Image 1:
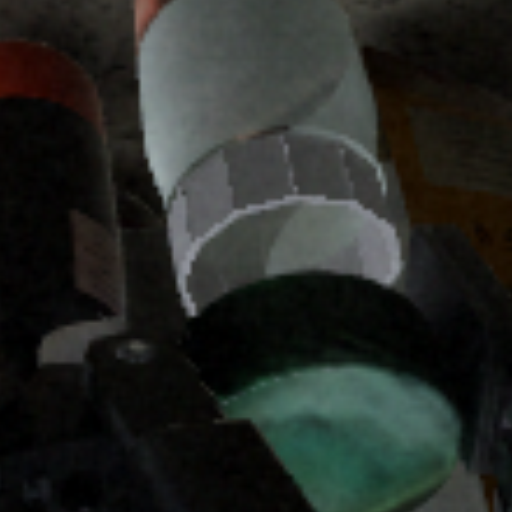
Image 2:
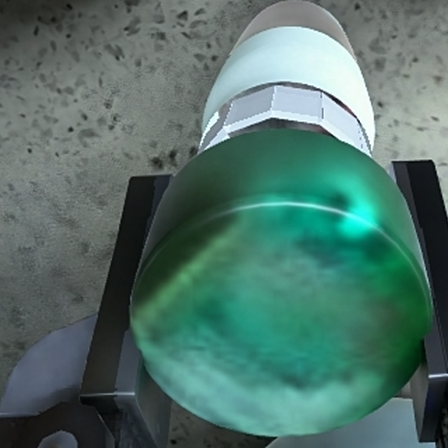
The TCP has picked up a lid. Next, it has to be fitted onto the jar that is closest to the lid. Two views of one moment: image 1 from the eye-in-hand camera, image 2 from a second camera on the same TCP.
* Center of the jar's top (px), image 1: (289, 274)
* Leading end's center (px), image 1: (298, 371)
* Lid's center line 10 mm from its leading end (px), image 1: (309, 423)
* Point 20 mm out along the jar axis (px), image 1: (311, 377)
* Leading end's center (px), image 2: (284, 243)
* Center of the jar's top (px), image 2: (282, 200)
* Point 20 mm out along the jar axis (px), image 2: (276, 265)
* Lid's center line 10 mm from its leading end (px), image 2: (283, 289)
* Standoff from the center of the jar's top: 17 mm
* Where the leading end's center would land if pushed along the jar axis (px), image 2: (288, 190)
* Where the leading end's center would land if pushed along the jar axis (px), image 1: (280, 283)

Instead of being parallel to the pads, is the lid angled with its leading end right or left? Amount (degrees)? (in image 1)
0°

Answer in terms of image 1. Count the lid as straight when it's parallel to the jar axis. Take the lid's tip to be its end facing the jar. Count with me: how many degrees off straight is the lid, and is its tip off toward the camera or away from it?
7 degrees, away from the camera.

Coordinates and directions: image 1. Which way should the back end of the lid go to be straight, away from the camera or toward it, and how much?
Away from the camera, 7 degrees.

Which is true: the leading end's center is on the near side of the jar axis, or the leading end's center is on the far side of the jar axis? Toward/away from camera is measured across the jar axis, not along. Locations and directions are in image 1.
Far side

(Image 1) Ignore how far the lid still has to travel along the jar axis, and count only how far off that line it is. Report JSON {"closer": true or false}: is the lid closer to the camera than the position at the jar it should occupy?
{"closer": false}
